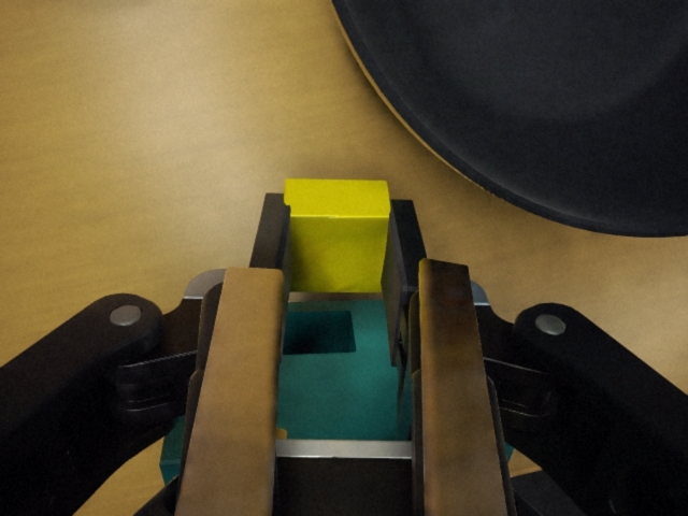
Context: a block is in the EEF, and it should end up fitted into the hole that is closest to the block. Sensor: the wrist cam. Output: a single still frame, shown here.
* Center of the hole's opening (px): [307, 332]
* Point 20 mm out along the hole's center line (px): [307, 282]
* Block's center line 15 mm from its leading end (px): [335, 231]
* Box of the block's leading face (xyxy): [284, 253, 382, 293]
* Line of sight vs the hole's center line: 43.7°
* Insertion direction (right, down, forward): [-0.04, 0.78, 0.63]
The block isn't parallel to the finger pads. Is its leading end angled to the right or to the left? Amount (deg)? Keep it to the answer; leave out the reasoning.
0.1° left
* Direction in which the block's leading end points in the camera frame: [-0.05, 0.72, 0.69]
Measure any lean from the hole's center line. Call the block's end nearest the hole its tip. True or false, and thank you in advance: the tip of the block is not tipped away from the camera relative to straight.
False
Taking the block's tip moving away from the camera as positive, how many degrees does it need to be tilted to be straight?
-4.4°
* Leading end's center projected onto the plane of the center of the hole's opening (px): [330, 340]
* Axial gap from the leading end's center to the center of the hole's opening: 27 mm
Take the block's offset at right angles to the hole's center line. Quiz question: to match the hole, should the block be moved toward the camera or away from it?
Away from it
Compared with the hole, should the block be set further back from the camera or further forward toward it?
Further back
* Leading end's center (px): [332, 273]
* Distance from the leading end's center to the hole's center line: 8 mm
